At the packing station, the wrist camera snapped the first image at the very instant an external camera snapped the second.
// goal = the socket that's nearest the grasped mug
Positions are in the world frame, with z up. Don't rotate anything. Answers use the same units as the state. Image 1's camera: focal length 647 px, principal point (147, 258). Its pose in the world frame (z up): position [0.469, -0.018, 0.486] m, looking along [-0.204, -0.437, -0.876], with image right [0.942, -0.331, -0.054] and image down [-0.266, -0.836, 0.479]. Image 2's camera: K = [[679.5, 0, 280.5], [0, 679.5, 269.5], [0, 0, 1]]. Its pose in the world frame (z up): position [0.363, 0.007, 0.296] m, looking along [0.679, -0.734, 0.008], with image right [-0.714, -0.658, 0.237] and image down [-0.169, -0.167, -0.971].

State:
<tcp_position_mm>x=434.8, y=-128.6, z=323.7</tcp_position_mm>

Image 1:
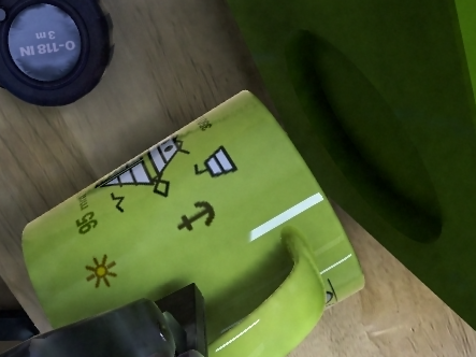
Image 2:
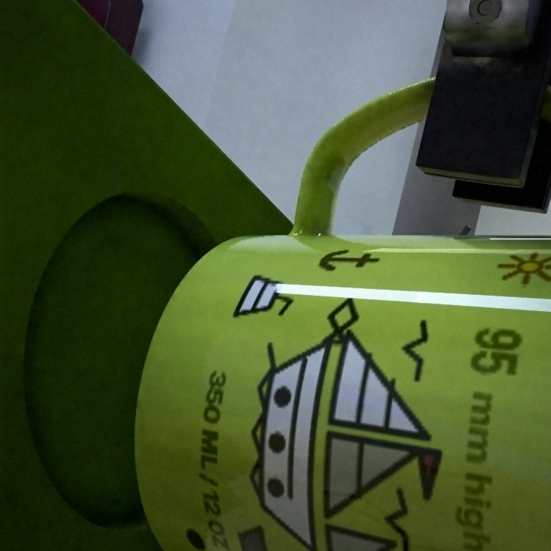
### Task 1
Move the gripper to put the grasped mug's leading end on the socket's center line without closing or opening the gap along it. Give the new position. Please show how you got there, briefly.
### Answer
Now at x=434.8, y=-128.6, z=323.7
Move by x=0.5, y=9.3, z=10.3
x: 434.8 + 0.5 = 435.3
y: -128.6 + 9.3 = -119.3
z: 323.7 + 10.3 = 334.0
Final answer: x=435.3, y=-119.3, z=334.0
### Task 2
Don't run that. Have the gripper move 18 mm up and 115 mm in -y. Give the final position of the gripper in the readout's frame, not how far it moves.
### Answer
x=434.8, y=-243.6, z=341.7
